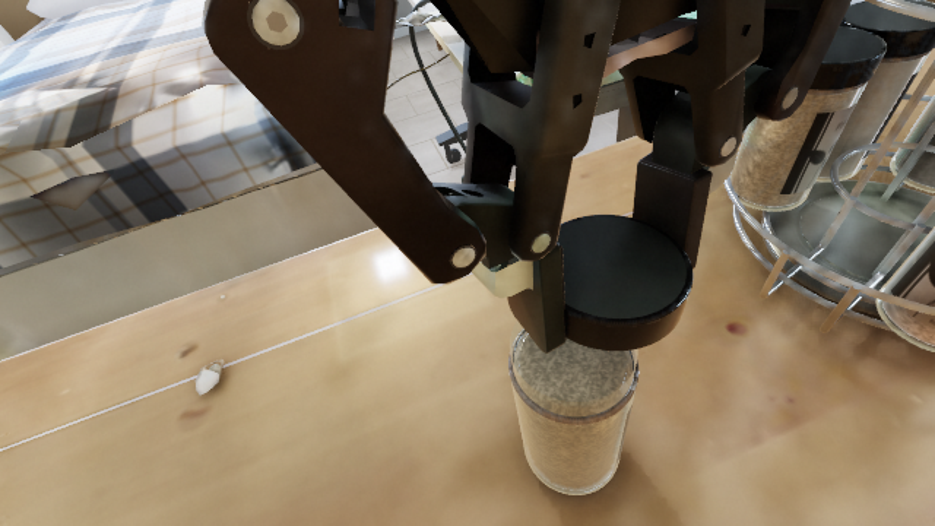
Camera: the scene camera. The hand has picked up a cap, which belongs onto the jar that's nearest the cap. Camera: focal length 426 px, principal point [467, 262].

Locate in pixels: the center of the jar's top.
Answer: [571, 343]

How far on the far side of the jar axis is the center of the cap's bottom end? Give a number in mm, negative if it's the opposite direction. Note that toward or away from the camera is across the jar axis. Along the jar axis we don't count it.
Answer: 11.5

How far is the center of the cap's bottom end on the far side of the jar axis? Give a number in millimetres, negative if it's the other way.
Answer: 11.5

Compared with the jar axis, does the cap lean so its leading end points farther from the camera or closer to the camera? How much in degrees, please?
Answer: Closer, 2 degrees

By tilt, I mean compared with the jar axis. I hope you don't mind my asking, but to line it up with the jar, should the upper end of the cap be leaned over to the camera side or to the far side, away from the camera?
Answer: Camera side

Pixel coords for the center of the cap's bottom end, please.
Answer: [605, 290]

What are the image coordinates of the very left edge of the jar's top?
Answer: [509, 336]

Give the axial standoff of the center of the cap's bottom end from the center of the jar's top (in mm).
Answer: 14.0 mm

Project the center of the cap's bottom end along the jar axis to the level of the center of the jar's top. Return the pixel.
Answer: [602, 316]

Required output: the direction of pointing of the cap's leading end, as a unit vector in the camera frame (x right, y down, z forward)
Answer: [0.12, 0.70, 0.71]

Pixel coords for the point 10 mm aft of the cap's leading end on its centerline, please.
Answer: [608, 267]

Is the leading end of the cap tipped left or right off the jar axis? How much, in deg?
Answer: Left, 2 degrees
